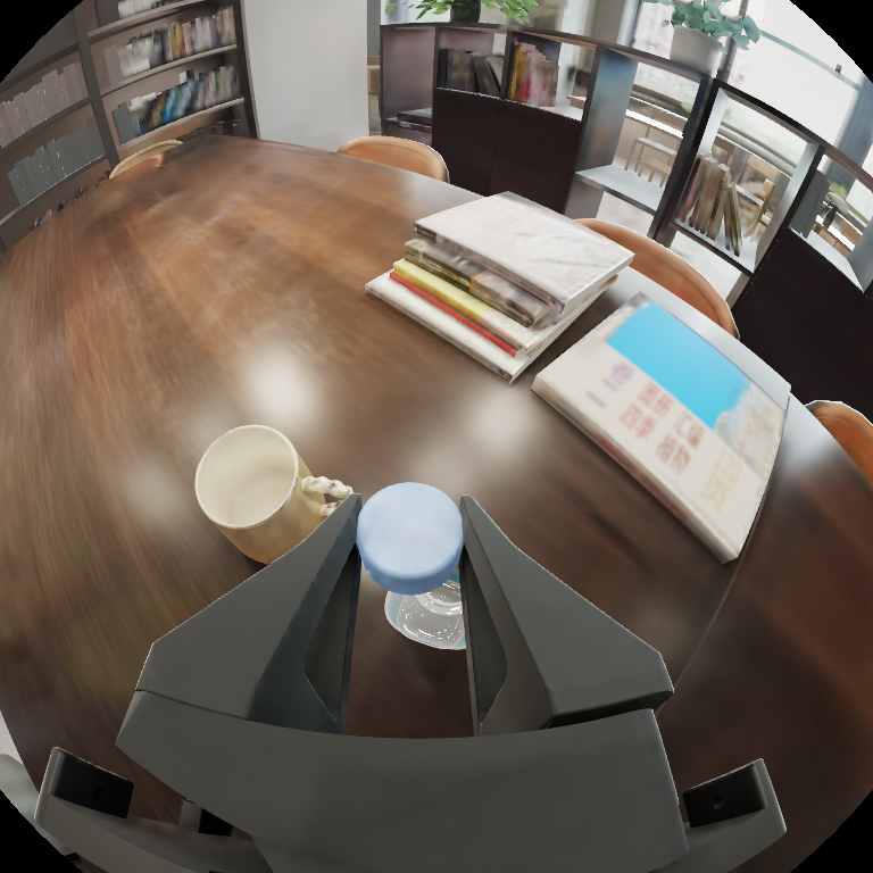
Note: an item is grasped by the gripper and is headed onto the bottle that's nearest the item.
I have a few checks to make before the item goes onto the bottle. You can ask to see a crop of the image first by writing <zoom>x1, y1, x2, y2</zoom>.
<zoom>280, 430, 540, 690</zoom>
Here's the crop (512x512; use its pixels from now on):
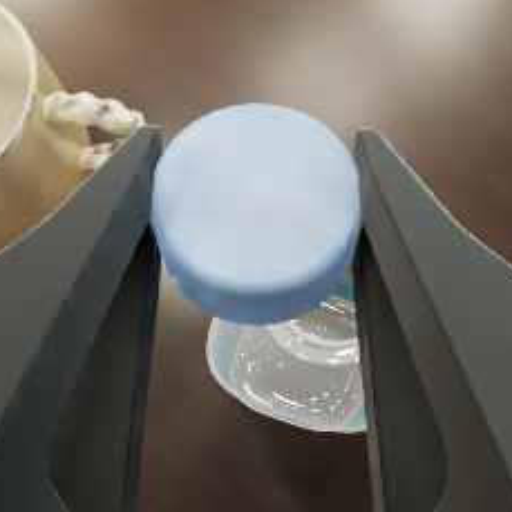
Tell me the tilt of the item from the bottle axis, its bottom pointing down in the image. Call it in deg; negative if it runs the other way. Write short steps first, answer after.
Bottom at (257, 233)
10 mm back along its center line: (256, 207)
If it were straight, that would be at (256, 215)
The difference has a component of 7.8 px up in the image
At about 6.51 px/mm, that's 7.8 / 6.51 = 1.2 mm
Its tail end leans asin(1.2 / 10) = 7° that way, so its bottom points down in the image
=> 7
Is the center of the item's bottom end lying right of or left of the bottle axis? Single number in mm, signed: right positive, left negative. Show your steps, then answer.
Bottom at (257, 233), bottle at (337, 279)
Gap along the axis ≈ 36.9 mm
Pushed straight on, it lands at (260, 282)
Its miss has a component of 77.6 px left
Scale that way ≈ 4.94 px/mm
Offset = 77.6 / 4.94 = 15.7 mm
=> -15.7
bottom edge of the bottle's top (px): (338, 344)
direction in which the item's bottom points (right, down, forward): [-0.05, 0.63, 0.77]
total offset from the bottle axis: 15.7 mm
